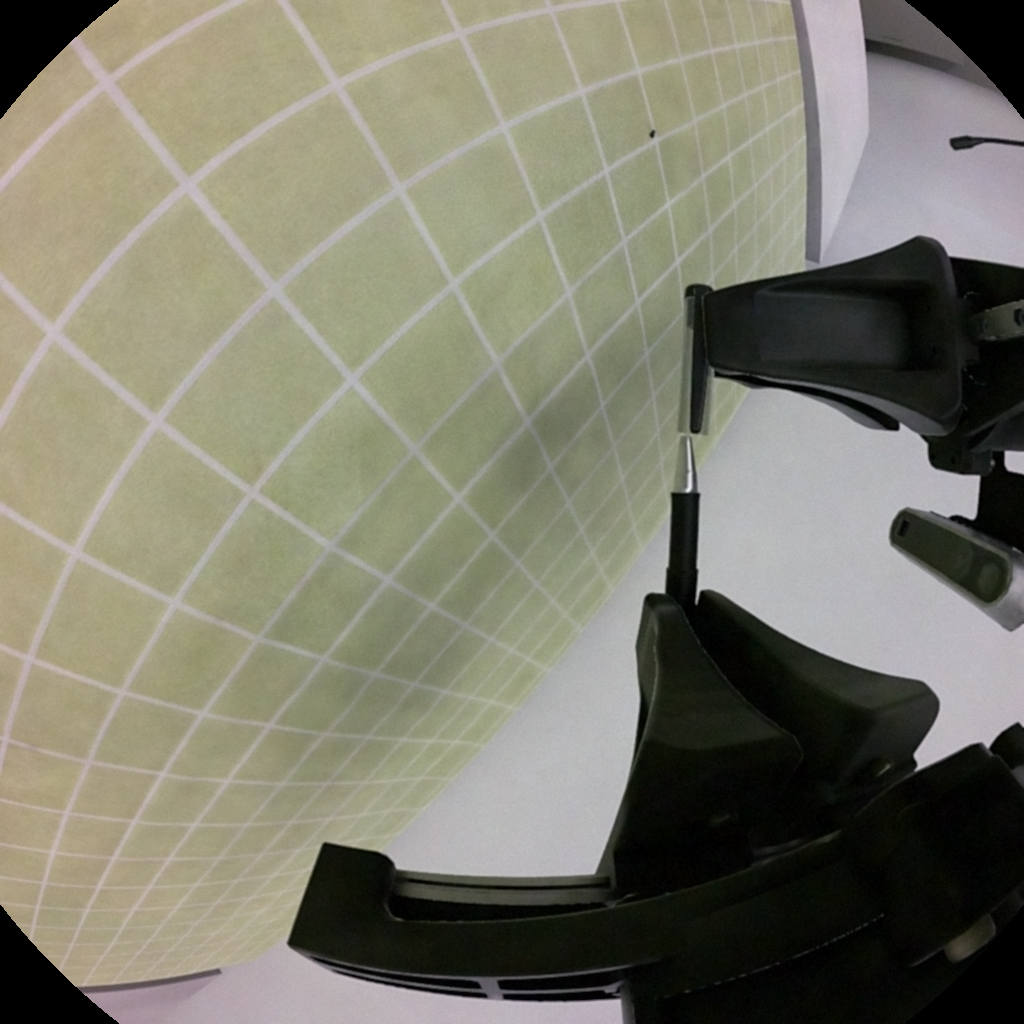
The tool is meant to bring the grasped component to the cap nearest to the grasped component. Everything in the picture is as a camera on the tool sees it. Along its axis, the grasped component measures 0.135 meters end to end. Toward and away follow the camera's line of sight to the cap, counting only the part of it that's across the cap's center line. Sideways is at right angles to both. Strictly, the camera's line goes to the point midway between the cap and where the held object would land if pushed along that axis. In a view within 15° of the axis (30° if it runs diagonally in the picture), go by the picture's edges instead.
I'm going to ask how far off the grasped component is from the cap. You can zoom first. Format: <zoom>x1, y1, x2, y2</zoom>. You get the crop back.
<zoom>630, 410, 780, 560</zoom>
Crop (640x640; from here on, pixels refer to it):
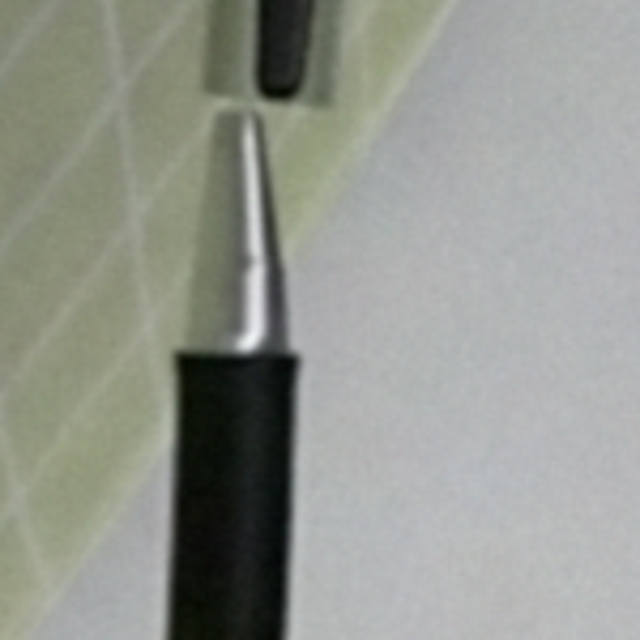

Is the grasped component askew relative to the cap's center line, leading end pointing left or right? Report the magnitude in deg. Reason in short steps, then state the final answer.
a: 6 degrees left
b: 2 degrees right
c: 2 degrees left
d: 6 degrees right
Leading end at x=237, y=110
30 mm back along its center line: x=229, y=576
If it were straight, that would be at x=183, y=562
The difference has a component of 47.5 px right
At about 14.86 px/mm, that's 47.5 / 14.86 = 3.2 mm
Its rear end leans asin(3.2 / 30) = 6° that way, so its leading end points left
Answer: a

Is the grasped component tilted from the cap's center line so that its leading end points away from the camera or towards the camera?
Away

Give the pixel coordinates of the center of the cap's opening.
x=267, y=101

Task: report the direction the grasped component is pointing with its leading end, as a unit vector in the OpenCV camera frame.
[0.00, -1.00, -0.09]

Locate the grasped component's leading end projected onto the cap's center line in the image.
x=266, y=112

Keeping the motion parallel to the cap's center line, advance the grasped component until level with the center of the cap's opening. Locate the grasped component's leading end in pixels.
x=238, y=99
